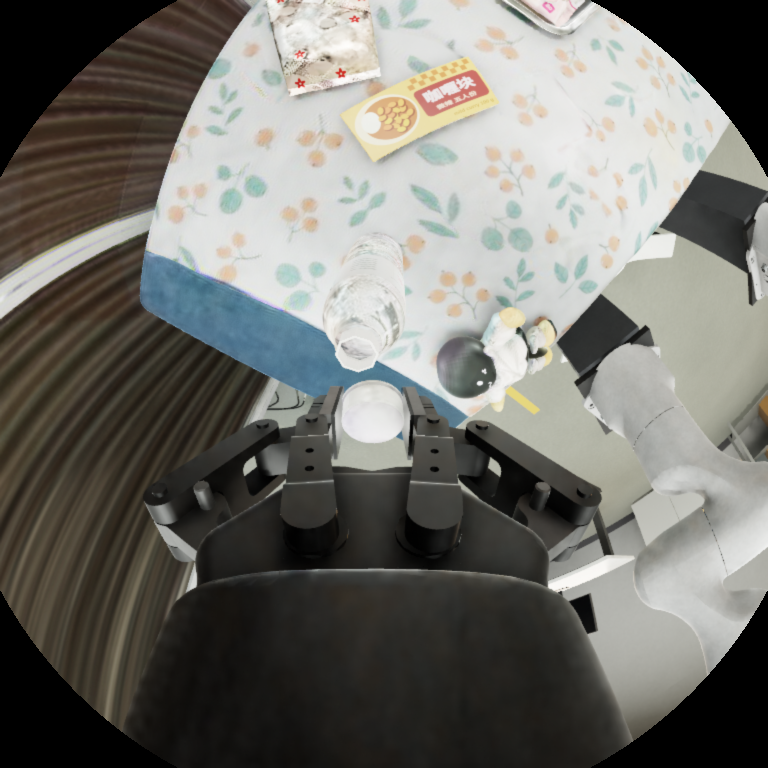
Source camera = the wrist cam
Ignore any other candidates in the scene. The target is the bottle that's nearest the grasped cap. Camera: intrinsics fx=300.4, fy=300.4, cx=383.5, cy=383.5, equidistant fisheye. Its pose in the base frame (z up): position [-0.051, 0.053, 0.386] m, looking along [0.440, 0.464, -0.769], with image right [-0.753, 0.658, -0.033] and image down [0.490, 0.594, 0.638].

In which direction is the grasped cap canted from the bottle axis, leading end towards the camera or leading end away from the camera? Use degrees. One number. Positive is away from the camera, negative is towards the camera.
1

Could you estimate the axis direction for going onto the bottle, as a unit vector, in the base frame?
[0.00, 0.00, -1.00]

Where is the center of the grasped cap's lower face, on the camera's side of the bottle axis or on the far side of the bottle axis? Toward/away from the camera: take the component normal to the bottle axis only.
Far side

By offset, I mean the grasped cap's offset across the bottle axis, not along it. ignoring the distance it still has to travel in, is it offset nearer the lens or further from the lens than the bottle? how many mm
further from the lens, 4 mm

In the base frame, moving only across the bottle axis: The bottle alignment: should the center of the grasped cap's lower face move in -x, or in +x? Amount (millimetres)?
+x, 5 mm

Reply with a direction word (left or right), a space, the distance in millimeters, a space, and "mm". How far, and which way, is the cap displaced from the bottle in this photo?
right 12 mm

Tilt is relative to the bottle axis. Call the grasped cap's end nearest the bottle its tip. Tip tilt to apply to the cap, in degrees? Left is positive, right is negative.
-3°

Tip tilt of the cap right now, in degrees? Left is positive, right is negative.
+3°

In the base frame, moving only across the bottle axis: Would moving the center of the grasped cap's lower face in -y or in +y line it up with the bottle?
-y

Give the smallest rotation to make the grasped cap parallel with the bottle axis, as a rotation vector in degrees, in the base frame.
[2, 3, 0]
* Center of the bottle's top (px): (356, 354)
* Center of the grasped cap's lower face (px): (372, 404)
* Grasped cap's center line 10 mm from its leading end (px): (372, 418)
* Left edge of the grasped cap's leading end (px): (341, 401)
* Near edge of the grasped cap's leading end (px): (376, 379)
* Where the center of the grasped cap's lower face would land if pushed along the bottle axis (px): (376, 363)
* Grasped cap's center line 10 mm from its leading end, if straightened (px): (371, 418)
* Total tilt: 3 degrees
